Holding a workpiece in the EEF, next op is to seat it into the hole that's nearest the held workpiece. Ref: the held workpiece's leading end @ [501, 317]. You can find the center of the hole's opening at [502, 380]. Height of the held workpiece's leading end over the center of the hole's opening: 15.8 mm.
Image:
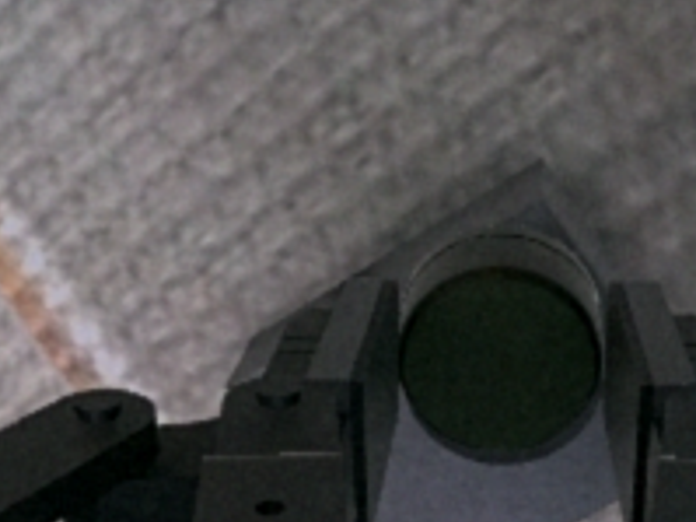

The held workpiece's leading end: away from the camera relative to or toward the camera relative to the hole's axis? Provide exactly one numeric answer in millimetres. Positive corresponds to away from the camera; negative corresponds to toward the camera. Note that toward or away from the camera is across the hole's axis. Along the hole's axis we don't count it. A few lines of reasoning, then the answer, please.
Leading end at [501, 317], hole at [502, 380]
Gap along the axis ≈ 15.8 mm
Pushed straight in, it lands at [503, 280]
Its miss has a component of 100.6 px toward the camera
Scale that way ≈ 5.14 px/mm
Offset = 100.6 / 5.14 = 19.6 mm
So: -19.6
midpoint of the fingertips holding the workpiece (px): [501, 361]
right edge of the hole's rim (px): [602, 384]
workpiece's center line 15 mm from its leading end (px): [499, 357]
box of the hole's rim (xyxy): [402, 289, 602, 465]
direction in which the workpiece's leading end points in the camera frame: [0.02, -0.20, 0.98]
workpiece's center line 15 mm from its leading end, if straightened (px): [498, 358]
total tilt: 0 degrees
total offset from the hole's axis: 19.6 mm
